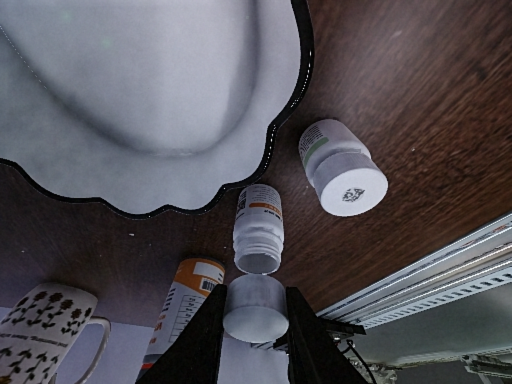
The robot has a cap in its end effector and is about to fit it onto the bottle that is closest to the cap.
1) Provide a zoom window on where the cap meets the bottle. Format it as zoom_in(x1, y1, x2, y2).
zoom_in(190, 230, 300, 340)
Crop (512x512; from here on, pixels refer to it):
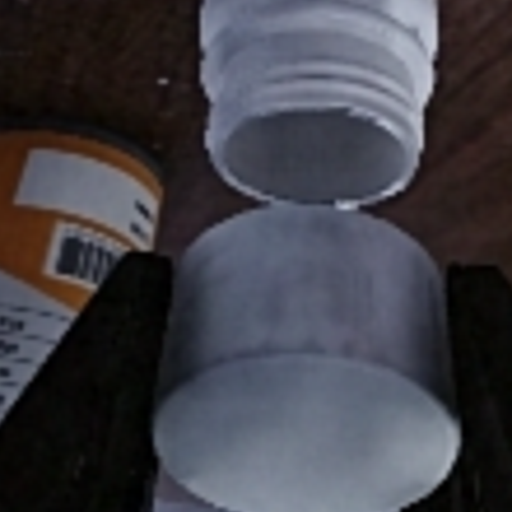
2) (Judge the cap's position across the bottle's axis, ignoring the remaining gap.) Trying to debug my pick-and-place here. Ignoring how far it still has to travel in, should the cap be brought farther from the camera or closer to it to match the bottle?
Closer
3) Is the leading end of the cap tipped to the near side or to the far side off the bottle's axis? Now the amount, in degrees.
13 degrees to the far side
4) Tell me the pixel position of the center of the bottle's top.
(313, 161)
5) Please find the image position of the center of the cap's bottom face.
(308, 295)
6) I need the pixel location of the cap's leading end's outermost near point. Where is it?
(311, 201)
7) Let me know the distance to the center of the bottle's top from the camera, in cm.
10.7 cm
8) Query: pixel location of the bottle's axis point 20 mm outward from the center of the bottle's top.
(307, 349)
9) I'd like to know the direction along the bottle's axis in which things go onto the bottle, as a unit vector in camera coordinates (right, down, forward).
[0.04, -0.64, 0.77]
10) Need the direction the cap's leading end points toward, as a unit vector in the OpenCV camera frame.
[0.03, -0.44, 0.90]
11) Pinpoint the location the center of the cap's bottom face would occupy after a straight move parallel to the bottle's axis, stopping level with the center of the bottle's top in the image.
(312, 174)
